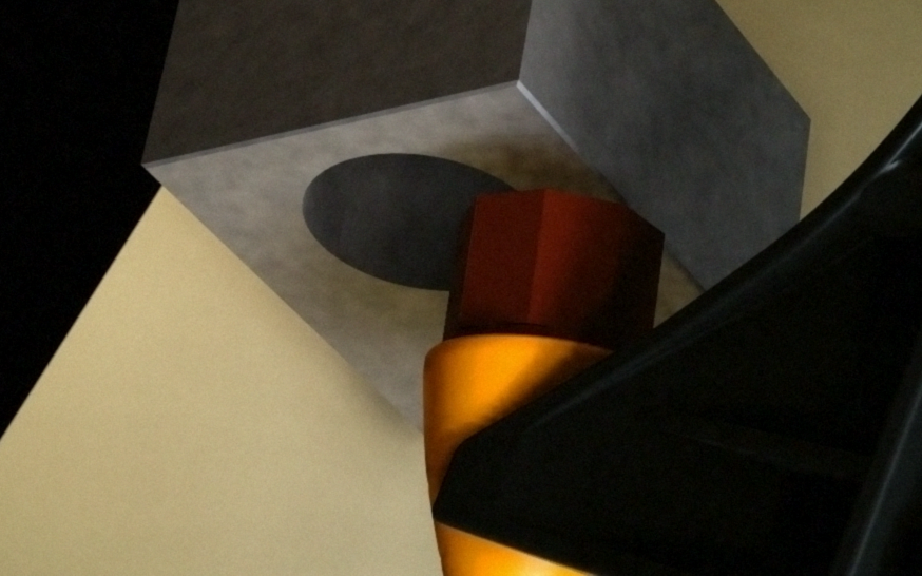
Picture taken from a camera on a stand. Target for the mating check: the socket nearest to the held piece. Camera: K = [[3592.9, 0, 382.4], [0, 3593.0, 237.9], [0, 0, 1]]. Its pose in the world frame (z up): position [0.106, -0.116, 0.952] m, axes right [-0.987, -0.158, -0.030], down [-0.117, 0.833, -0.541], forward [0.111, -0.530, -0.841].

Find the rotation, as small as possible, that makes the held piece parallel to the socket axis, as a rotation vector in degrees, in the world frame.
[14, 0, -1]
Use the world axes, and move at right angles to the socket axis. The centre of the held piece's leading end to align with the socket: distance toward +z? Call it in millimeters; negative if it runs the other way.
-20.6
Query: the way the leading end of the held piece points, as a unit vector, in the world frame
[0.02, -0.97, 0.24]
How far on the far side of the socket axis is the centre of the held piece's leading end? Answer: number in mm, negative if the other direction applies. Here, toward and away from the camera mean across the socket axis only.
-22.8
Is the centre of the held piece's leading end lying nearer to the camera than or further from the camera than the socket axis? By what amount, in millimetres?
22.8 mm nearer
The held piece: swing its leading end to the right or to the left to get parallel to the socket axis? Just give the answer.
Right
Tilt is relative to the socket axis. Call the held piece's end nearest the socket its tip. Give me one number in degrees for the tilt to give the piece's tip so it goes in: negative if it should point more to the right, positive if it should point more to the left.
-2°
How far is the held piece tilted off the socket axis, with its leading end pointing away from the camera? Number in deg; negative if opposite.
-14
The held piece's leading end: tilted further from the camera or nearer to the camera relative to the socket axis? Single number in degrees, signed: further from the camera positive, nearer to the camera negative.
-14
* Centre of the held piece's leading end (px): (562, 224)
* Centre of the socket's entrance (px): (424, 224)
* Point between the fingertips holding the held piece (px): (497, 504)
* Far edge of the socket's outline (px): (415, 287)
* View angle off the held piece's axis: 71°
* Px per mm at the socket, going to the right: 6.3
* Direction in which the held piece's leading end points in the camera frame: [0.13, -0.94, 0.31]
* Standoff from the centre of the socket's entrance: 10.3 mm
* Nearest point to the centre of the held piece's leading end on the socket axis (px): (414, 278)
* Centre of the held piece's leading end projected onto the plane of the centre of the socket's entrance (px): (570, 169)
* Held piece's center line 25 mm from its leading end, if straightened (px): (540, 363)
